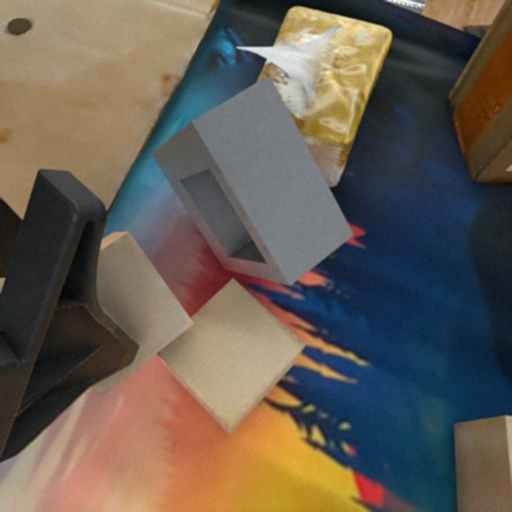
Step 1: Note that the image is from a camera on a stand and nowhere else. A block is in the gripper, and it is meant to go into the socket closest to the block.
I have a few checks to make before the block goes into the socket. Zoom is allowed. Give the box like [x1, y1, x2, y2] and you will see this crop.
[50, 130, 300, 380]
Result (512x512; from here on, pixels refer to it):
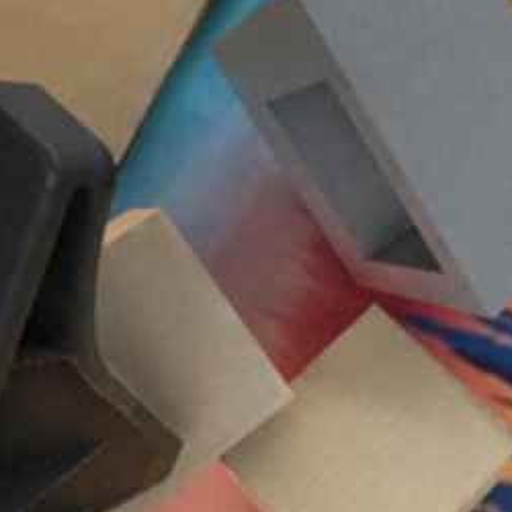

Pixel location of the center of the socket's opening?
[348, 181]

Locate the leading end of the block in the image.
[207, 295]

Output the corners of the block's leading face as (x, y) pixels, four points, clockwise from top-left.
[131, 208], [162, 207], [296, 397], [241, 362]

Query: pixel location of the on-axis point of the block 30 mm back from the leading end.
[113, 362]

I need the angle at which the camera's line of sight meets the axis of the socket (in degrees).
73°

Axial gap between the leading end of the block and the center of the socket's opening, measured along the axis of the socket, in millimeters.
50.7 mm

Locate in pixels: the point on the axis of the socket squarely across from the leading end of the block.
[201, 284]

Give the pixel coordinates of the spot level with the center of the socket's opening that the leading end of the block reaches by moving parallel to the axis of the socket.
[351, 194]

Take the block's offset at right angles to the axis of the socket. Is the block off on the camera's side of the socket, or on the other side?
the other side

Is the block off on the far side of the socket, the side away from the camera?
Yes

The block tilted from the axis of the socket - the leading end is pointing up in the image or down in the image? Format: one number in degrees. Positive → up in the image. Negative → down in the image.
0

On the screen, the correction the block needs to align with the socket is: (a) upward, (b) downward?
(a) upward

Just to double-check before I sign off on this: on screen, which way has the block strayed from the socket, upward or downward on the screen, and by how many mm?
Downward, 3.5 mm
